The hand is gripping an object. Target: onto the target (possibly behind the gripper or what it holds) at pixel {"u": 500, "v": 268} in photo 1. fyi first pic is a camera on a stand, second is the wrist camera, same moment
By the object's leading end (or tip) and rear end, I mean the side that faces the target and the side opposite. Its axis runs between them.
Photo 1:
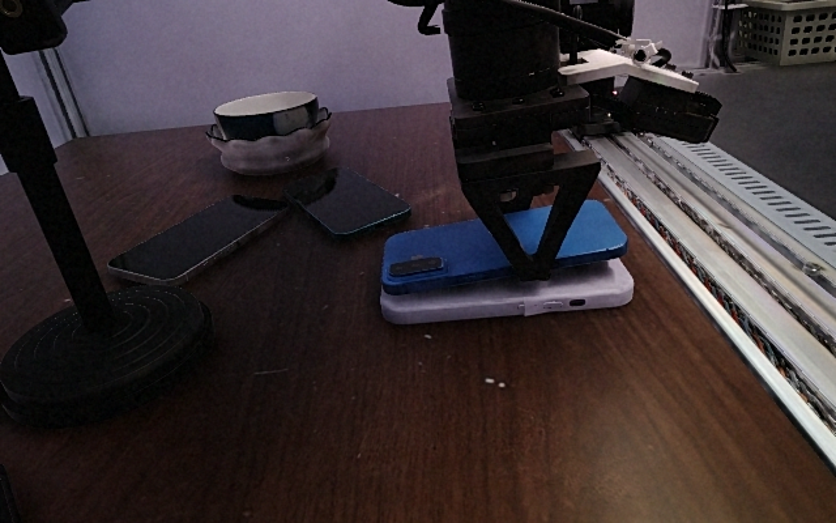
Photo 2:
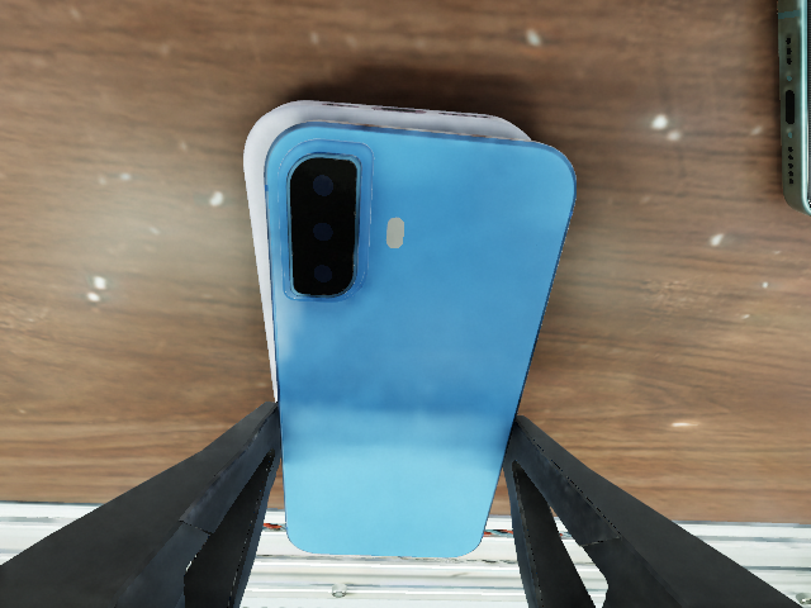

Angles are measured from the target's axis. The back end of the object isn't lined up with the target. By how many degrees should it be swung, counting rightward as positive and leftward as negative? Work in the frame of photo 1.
+6°

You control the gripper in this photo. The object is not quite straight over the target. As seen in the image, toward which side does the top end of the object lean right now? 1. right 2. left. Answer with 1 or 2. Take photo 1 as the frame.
2

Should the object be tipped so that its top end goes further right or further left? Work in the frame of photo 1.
right

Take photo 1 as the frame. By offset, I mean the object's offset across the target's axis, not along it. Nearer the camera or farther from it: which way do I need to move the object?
Nearer the camera.

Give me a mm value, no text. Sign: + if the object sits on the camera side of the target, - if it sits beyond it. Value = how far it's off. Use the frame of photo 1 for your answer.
-5.1

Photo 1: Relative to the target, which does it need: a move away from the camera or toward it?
toward

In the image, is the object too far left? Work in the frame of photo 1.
Yes

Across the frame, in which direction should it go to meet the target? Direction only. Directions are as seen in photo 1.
right

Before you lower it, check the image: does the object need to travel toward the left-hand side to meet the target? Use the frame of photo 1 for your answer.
No
